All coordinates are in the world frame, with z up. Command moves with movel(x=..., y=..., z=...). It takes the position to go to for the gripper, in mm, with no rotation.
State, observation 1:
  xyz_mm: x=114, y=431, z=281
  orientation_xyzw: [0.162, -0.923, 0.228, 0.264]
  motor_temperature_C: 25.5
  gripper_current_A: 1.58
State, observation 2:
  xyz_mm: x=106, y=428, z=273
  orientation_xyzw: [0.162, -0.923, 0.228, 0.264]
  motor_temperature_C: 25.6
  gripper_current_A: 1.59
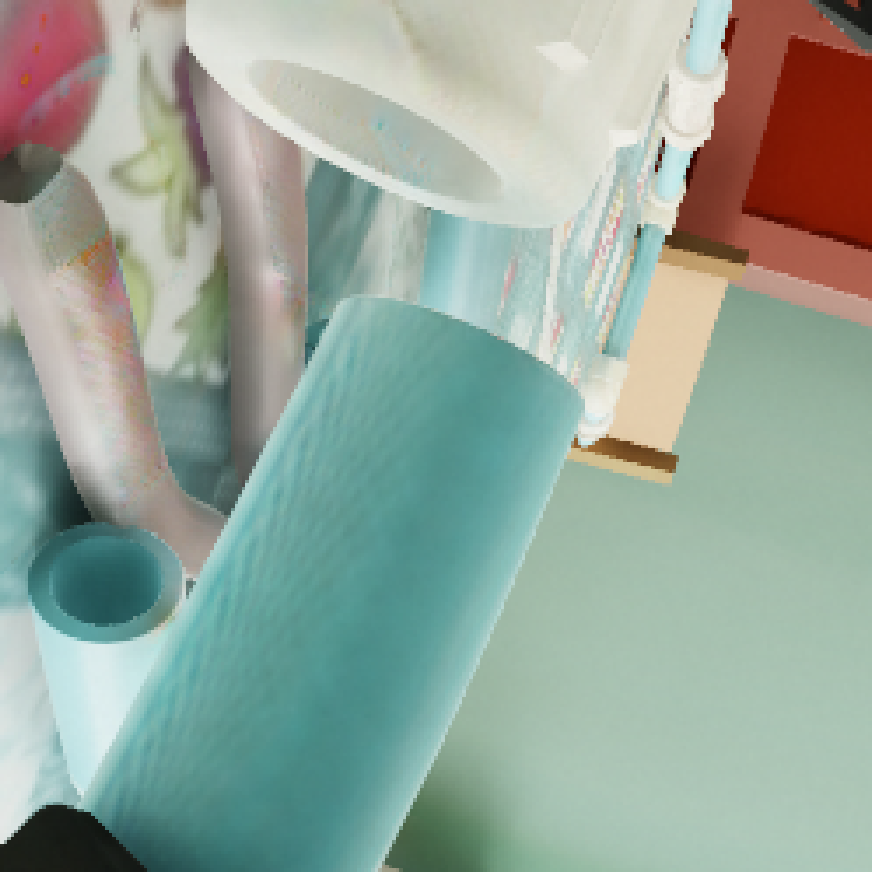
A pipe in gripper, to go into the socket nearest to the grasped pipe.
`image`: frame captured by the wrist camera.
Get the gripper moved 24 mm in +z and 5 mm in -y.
movel(x=106, y=423, z=297)

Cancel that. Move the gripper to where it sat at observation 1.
movel(x=114, y=431, z=281)
